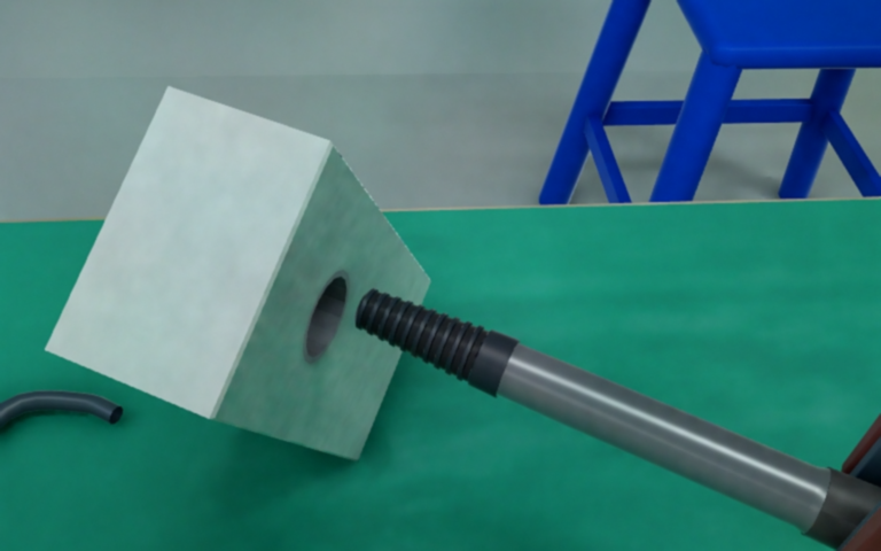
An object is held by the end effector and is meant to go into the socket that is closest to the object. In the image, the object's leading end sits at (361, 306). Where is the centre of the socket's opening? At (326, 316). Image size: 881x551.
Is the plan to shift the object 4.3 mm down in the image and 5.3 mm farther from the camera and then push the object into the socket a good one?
No. Tilt the object's back end 2.4° up in the image and 3.2° closer to the camera, pivoting on its leading end. Then make that move, and guide it straight in.
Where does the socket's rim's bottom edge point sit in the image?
(311, 357)
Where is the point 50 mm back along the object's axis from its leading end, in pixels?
(601, 409)
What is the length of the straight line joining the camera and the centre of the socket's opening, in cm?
21.3 cm
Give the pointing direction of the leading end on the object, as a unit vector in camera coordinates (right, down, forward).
[-0.91, -0.38, 0.18]
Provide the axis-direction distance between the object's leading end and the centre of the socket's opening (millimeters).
7.7 mm
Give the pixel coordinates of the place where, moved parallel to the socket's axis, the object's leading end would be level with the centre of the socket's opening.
(326, 293)
